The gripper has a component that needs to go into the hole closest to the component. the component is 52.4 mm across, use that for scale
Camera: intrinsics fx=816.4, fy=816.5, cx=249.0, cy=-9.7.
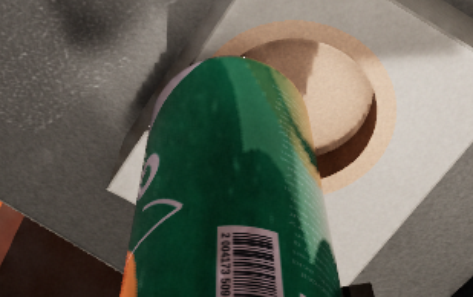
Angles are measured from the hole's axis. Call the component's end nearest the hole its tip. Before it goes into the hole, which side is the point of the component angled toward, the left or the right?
It's angled toward the left.

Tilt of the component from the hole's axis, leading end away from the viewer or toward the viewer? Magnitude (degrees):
away, 1 degree

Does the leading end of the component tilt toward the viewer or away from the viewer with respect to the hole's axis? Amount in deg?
away, 1 degree

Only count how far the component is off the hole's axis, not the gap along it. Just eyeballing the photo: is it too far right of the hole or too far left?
It's too far left.

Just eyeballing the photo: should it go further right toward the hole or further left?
It should go further right.

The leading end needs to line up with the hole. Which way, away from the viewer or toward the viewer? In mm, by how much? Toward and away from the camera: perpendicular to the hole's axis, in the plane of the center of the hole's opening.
toward, 1.1 mm

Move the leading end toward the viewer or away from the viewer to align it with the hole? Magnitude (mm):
toward, 1.1 mm
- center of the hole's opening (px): (293, 113)
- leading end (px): (230, 116)
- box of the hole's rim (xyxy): [211, 38, 377, 182]
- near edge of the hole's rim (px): (299, 38)
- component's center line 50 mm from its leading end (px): (230, 204)
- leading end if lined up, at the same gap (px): (294, 117)
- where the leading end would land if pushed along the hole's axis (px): (230, 112)
